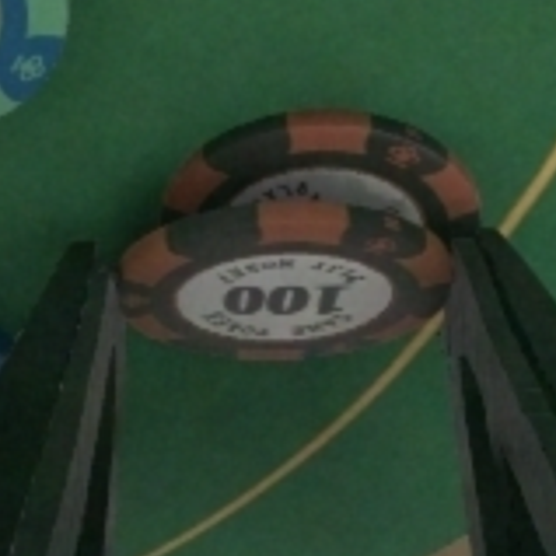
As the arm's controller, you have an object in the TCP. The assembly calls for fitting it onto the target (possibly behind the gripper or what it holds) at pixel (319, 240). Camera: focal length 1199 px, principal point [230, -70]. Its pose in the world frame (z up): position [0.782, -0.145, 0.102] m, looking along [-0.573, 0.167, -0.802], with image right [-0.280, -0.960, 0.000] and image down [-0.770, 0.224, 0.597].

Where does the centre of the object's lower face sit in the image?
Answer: [282, 274]
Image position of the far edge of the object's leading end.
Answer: [288, 336]
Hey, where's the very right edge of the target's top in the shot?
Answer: [484, 232]
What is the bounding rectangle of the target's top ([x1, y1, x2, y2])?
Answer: [157, 125, 482, 337]
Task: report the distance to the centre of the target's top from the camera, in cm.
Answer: 15.2 cm
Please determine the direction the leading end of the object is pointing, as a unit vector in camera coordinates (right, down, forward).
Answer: [-0.02, -0.77, 0.64]
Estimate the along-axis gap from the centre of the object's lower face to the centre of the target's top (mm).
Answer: 5
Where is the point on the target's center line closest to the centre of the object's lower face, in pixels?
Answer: [322, 275]
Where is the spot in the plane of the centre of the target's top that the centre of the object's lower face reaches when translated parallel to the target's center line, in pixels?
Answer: [281, 239]
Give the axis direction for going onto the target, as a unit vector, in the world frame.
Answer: [0.00, 0.00, -1.00]
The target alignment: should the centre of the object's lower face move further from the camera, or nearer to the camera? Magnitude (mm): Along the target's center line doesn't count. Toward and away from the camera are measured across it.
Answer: 0 mm
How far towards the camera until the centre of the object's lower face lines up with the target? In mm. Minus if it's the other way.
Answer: 0
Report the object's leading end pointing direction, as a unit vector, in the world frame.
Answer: [0.24, -0.04, -0.97]
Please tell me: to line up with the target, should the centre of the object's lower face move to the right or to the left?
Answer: right
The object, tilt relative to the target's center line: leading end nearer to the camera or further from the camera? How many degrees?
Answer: 14° nearer
